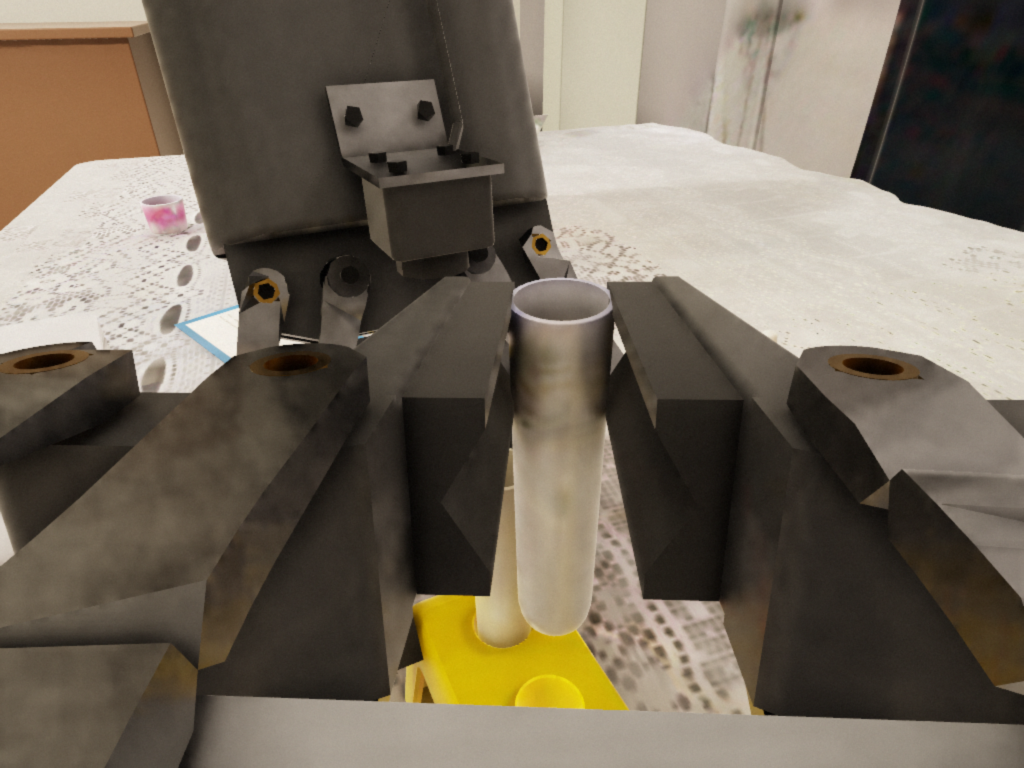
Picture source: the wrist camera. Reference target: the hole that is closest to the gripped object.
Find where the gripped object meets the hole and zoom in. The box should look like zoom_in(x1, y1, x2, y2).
zoom_in(350, 268, 850, 768)
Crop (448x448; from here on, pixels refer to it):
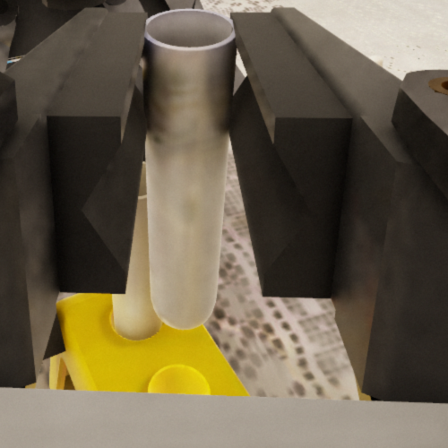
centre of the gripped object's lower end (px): (183, 310)
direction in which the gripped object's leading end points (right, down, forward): [0.02, 0.84, 0.54]

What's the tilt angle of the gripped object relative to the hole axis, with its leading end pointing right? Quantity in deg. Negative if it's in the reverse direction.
1
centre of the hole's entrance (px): (179, 392)

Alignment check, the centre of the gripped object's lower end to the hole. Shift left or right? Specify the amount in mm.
left, 0.1 mm
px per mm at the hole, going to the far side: 3.5
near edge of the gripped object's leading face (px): (182, 333)

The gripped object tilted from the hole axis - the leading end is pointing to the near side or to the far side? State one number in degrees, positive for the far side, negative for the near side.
1

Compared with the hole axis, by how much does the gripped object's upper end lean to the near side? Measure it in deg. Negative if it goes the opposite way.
1
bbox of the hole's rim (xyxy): [149, 366, 208, 422]

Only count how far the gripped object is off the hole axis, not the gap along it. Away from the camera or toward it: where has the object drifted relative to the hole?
Away from it

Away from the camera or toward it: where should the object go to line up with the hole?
Toward it
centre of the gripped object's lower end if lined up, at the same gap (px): (182, 318)
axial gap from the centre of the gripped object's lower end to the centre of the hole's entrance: 30.5 mm
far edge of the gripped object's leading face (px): (184, 288)
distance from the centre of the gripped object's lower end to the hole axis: 2.3 mm
